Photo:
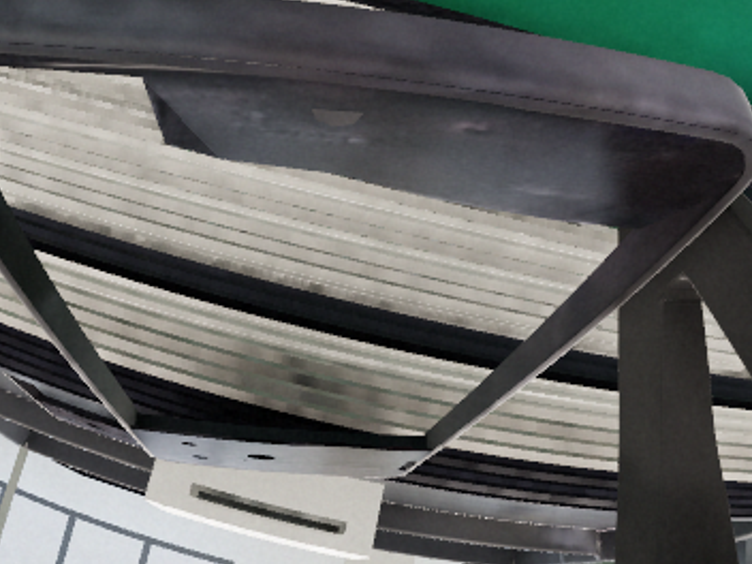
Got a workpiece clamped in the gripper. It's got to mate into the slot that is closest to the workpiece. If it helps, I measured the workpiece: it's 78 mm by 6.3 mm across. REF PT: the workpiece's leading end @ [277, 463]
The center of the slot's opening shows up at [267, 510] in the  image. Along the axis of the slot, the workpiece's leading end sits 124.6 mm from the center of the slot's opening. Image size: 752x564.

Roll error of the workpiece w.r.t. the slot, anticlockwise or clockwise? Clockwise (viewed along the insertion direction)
Anticlockwise
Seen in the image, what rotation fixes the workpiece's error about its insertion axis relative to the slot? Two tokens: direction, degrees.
clockwise 11
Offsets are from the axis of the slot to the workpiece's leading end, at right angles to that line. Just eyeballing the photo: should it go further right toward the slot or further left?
It should go further left.
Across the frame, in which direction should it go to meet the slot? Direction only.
left
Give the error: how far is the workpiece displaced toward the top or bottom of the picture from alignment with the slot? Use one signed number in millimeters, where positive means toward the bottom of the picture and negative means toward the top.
-4.2 mm
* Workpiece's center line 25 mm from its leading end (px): [279, 449]
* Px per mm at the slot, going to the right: 2.0
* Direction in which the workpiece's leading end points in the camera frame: [-0.18, 0.57, 0.80]
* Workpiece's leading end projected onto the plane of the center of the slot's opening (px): [273, 502]
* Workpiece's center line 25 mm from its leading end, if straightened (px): [279, 449]
